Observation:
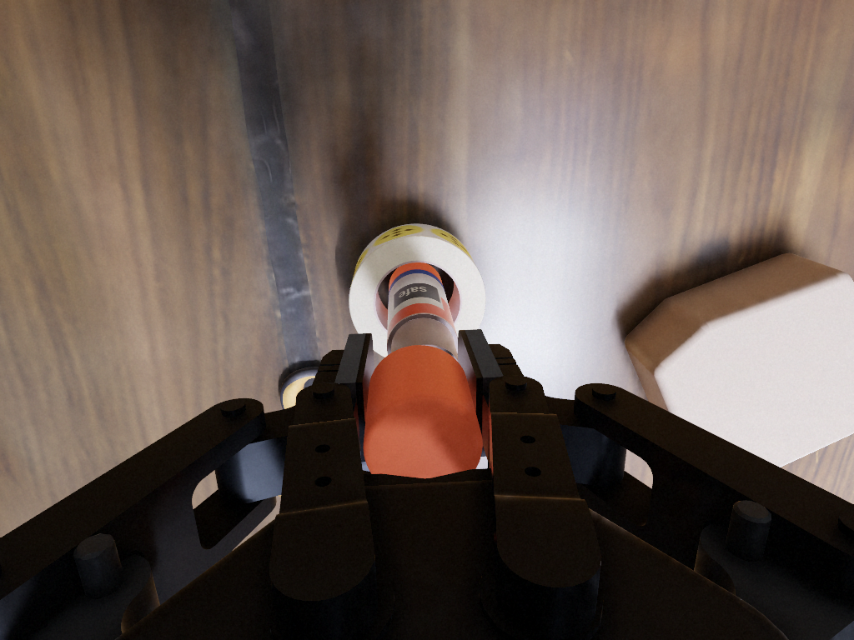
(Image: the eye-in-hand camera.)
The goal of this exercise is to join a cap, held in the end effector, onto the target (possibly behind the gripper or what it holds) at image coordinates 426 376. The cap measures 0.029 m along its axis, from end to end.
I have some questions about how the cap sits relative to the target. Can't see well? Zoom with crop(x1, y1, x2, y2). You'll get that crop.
crop(320, 140, 620, 440)
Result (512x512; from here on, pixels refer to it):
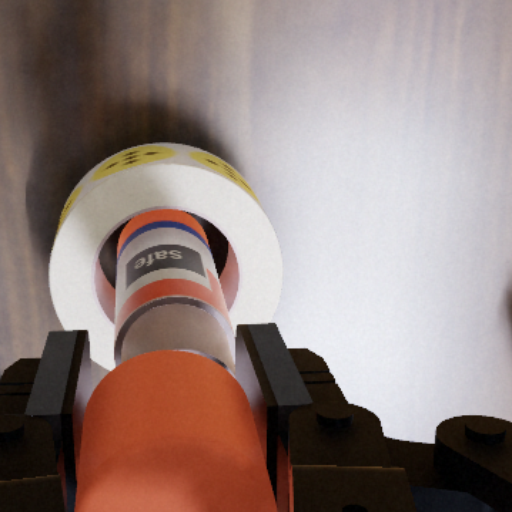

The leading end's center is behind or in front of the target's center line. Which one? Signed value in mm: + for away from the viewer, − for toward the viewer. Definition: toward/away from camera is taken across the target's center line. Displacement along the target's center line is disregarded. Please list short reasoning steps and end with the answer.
Leading end at [168, 427], target at [181, 404]
Gap along the axis ≈ 30.0 mm
Pushed straight on, it lands at [161, 350]
Its miss has a component of 56.2 px toward the viewer
Scale that way ≈ 4.64 px/mm
Offset = 56.2 / 4.64 = 12.1 mm
So: -12.1

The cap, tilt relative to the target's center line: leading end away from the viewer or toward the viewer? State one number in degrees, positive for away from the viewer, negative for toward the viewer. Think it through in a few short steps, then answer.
Leading end at [168, 427]
20 mm back along its center line: [173, 494]
If it were straight, that would be at [174, 499]
The difference has a component of 4.4 px toward the viewer
At about 6.12 px/mm, that's 4.4 / 6.12 = 0.7 mm
Its tail end leans asin(0.7 / 20) = 2° that way, so its leading end points away from the viewer
So: 2

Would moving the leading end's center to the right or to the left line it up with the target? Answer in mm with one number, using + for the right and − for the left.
2.8
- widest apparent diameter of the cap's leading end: 169 px
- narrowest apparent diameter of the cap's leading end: 150 px
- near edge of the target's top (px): [176, 348]
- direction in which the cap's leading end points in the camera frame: [-0.05, -0.34, 0.94]
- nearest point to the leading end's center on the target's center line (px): [192, 490]
